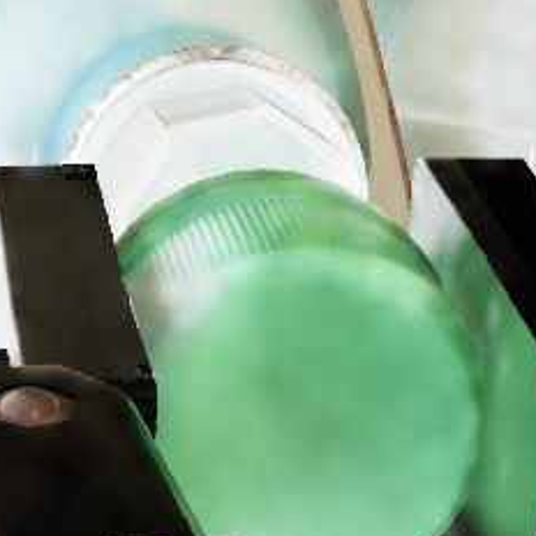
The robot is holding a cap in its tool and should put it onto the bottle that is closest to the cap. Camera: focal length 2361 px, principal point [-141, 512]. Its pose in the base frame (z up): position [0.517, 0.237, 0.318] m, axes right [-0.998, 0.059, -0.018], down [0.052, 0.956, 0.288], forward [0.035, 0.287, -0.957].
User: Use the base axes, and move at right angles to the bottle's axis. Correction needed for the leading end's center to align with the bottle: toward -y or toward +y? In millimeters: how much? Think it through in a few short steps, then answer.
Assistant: Move to the right ≈ 1.4 mm, along [-1.00, 0.06, 0.00]
Move toward the bottom of the picture ≈ -3.9 mm, along [0.06, 1.00, 0.00]
y: 1.4 × 0.06 + -3.9 × 1.0 = -3.8 mm
So: -y, 3.8 mm

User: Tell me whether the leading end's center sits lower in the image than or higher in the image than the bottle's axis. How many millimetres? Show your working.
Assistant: Leading end at [251, 336], bottle at [240, 239]
Gap along the axis ≈ 17.6 mm
Pushed straight on, it lands at [219, 287]
Its miss has a component of 48.9 px toward the bottom of the picture
Scale that way ≈ 12.67 px/mm
Offset = 48.9 / 12.67 = 3.9 mm
So: Lower, 3.9 mm

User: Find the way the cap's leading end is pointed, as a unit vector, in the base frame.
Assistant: [0.02, -0.14, -0.99]

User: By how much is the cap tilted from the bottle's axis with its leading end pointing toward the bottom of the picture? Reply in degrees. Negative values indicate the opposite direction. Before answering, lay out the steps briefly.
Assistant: Leading end at [251, 336]
10 mm back along its center line: [275, 388]
If it were straight, that would be at [272, 368]
The difference has a component of 19.7 px toward the bottom of the picture
At about 14.52 px/mm, that's 19.7 / 14.52 = 1.4 mm
Its rear end leans asin(1.4 / 10) = 8° that way, so its leading end points toward the top of the picture
So: -8

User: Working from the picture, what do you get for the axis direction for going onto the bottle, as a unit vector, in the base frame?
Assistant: [0.00, 0.00, -1.00]

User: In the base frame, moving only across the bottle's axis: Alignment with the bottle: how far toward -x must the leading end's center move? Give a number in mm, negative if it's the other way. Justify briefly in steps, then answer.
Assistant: Move to the right ≈ 1.4 mm, along [-1.00, 0.06, 0.00]
Move toward the bottom of the picture ≈ -3.9 mm, along [0.06, 1.00, 0.00]
x: 1.4 × -1.0 + -3.9 × 0.06 = -1.6 mm
So: 1.6

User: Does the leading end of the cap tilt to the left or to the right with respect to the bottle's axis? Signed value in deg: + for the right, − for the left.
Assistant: -2

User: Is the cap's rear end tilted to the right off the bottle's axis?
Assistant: Yes

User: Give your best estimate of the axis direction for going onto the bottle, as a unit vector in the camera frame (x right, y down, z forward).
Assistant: [0.02, -0.29, 0.96]

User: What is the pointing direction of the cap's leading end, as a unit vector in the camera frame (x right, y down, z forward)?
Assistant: [-0.01, -0.42, 0.91]
